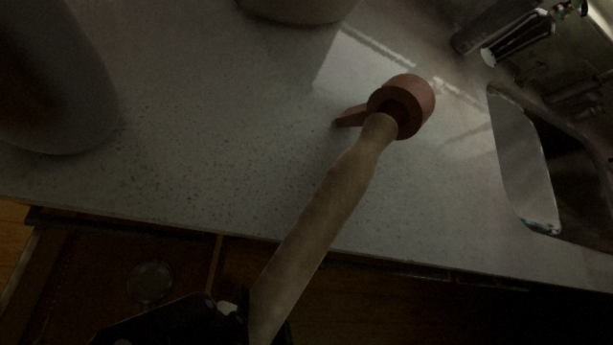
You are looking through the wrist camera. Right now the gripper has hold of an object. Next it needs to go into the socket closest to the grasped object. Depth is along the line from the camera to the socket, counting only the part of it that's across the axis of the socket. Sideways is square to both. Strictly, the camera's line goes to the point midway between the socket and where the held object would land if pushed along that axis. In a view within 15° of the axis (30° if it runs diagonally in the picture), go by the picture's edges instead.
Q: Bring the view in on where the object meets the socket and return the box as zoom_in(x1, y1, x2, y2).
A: zoom_in(300, 90, 440, 230)
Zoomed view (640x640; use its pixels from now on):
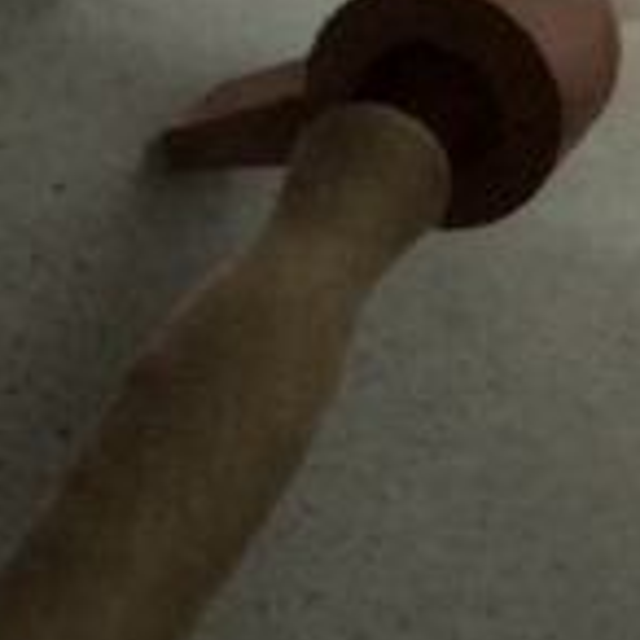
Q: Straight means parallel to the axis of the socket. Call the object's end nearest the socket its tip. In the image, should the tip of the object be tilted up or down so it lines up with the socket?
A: down
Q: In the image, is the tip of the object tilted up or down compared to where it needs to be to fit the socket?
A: up
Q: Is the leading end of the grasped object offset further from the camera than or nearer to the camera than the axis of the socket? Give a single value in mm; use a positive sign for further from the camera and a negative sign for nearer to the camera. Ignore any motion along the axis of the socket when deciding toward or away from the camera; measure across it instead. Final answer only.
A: -2.2
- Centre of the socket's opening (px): (422, 114)
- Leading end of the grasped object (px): (378, 162)
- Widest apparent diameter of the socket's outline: 154 px
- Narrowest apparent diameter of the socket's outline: 134 px
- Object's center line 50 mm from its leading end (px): (290, 298)
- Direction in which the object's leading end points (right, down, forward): [0.53, -0.68, 0.50]
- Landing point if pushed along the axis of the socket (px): (430, 111)
